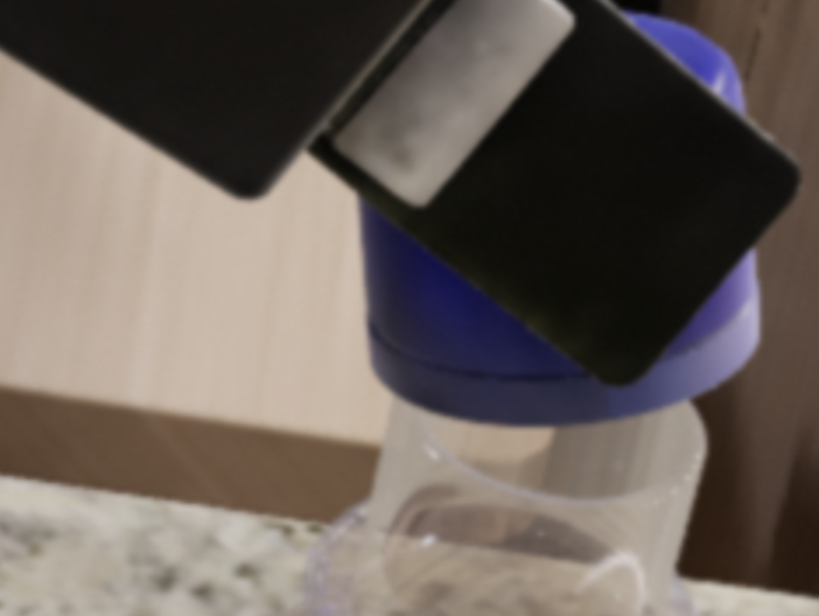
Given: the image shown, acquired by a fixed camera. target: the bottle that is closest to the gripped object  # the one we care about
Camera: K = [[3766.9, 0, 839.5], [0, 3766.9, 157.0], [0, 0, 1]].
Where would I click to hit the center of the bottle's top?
(551, 416)
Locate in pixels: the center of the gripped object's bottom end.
(565, 343)
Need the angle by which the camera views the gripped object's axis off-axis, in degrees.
66°
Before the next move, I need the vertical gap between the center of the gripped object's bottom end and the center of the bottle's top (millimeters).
6.9 mm
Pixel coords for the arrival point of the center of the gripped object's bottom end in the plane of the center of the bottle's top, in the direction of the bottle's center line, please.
(548, 414)
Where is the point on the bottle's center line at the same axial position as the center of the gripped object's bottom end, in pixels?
(569, 345)
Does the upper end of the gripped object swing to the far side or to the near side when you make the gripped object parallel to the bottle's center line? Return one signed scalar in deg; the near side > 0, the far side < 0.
7
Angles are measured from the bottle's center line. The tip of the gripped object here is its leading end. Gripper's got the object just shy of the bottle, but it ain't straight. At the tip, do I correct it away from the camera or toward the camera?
Away
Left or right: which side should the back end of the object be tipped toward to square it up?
Right
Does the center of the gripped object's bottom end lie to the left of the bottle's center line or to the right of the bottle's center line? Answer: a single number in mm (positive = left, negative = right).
0.3
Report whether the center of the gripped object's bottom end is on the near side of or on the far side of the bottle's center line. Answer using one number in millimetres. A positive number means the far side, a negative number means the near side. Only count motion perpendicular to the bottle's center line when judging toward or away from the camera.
0.1
